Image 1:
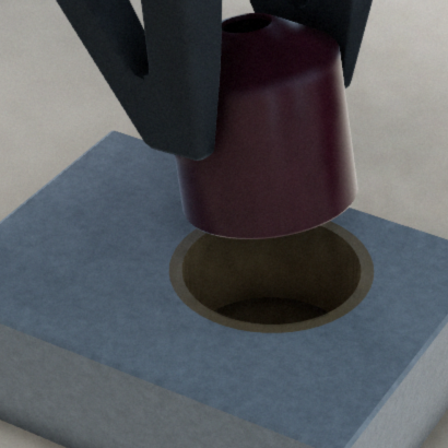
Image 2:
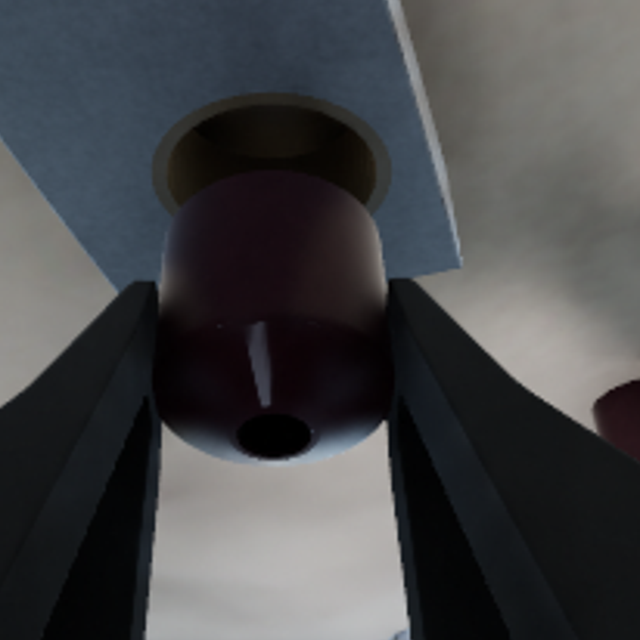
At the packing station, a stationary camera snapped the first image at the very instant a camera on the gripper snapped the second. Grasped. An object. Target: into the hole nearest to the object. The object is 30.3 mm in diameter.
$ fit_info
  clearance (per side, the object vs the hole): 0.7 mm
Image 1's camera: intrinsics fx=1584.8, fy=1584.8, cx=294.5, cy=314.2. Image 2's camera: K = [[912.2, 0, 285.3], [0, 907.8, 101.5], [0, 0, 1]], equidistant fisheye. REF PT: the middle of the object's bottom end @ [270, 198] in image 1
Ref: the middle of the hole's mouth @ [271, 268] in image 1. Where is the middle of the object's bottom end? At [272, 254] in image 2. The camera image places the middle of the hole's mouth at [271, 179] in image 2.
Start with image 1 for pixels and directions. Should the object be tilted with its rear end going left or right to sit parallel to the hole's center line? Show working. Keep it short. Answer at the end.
Leading end at [270, 198]
30 mm back along its center line: [247, 33]
If it were straight, that would be at [271, 44]
The difference has a component of 24.9 px left
At about 6.19 px/mm, that's 24.9 / 6.19 = 4.0 mm
Its rear end leans asin(4.0 / 30) = 8° that way, so its leading end points right
Final answer: Right
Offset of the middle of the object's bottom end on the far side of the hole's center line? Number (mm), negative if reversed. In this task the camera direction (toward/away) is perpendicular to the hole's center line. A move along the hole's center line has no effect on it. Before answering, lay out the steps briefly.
Image 1: leading end at [270, 198], hole at [271, 268]
Image 2: leading end at [272, 254], hole at [271, 179]
Let g be the gap along the axis, d the offset away from image 1's camera, and s the offset to the right in image 1
s ≈ -0.3 mm
In image 1 it looks 11.9 mm out along the axis: 0.8 g + 0.6 d = 11.9
In image 2 it looks 10.6 mm out along the axis: 0.75 g - 0.48 d + 0.45 s = 10.6
Solving: g = 14.6 mm, d = 0.4 mm
Final answer: 0.4
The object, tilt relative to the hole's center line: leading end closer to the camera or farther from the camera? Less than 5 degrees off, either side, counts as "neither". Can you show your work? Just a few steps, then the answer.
If it were straight, the object would be seen about 55° from end-on
It's seen about 64° from end-on
Its rear end leans 64 - 55 = 9° farther from the camera, so its leading end points closer to the camera
Final answer: Closer
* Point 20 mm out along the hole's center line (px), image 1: [272, 174]
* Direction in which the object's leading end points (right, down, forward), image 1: [0.12, 0.86, 0.50]
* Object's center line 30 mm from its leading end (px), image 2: [274, 424]
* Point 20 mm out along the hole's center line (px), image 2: [271, 288]
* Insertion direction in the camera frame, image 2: [-0.01, -0.69, 0.72]
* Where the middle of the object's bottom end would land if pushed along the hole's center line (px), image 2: [272, 177]
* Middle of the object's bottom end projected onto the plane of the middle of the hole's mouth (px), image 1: [269, 266]
